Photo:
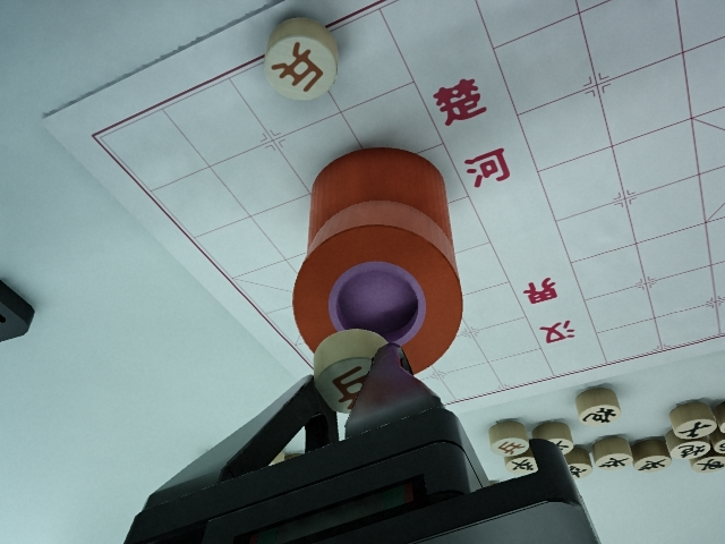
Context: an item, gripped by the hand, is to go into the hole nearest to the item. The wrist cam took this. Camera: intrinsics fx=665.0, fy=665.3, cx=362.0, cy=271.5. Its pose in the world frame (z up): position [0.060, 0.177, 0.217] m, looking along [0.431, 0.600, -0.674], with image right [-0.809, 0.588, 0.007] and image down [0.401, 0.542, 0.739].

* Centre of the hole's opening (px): [376, 307]
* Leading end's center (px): [352, 357]
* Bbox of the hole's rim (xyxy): [335, 268, 418, 344]
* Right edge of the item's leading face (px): [392, 357]
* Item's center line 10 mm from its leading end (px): [355, 381]
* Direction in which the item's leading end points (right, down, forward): [-0.09, -0.61, 0.79]
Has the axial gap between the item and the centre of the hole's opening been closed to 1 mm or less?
No
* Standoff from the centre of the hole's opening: 21 mm
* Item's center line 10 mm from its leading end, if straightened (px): [350, 372]
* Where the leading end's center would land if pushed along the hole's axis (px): [357, 328]
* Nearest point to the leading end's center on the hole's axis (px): [373, 334]
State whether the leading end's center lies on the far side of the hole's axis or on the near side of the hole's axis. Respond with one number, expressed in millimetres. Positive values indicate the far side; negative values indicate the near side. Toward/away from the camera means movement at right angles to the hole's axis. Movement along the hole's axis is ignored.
9
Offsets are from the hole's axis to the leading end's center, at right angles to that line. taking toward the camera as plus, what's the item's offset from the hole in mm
-9 mm
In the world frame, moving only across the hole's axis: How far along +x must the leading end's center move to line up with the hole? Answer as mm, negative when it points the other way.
-9
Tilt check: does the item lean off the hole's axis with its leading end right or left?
Left
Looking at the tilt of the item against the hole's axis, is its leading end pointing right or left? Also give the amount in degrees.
11 deg left
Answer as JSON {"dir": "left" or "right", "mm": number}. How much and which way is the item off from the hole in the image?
{"dir": "left", "mm": 5}
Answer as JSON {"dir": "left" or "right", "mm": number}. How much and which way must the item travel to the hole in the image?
{"dir": "right", "mm": 5}
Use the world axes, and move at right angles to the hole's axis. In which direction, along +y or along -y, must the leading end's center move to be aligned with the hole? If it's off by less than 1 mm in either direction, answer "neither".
-y
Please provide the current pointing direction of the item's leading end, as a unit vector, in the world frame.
[0.17, 0.09, -0.98]
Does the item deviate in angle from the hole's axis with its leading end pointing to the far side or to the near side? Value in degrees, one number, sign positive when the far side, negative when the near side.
-16
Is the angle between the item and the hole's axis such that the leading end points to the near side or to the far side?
Near side
